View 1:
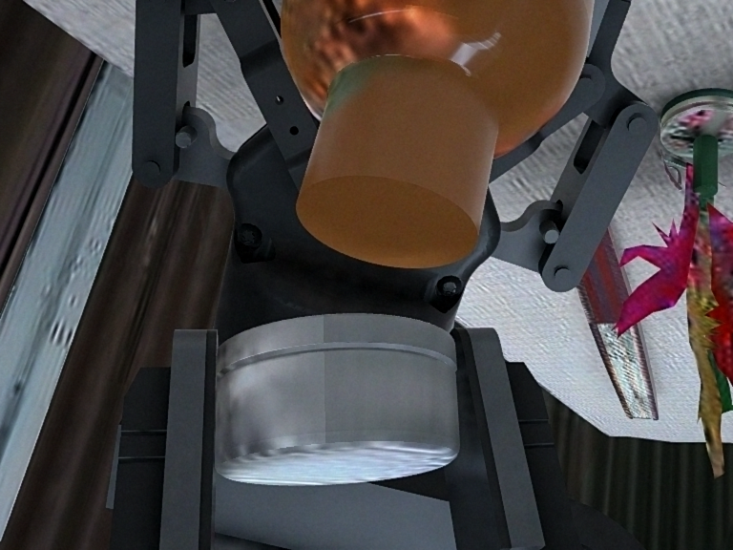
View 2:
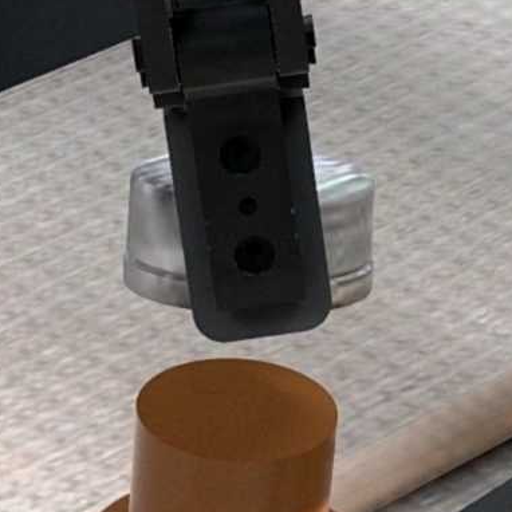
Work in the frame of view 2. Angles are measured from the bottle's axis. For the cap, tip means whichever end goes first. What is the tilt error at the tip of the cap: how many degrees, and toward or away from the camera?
15° toward the camera
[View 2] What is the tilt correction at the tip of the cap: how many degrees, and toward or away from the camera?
15° away from the camera
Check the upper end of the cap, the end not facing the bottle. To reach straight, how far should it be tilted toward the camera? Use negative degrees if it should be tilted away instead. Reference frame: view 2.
15°
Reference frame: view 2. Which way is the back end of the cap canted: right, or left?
It's canted left.
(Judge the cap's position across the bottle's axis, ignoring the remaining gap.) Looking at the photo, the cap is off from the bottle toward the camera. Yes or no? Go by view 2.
Yes
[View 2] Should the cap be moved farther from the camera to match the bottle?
Yes
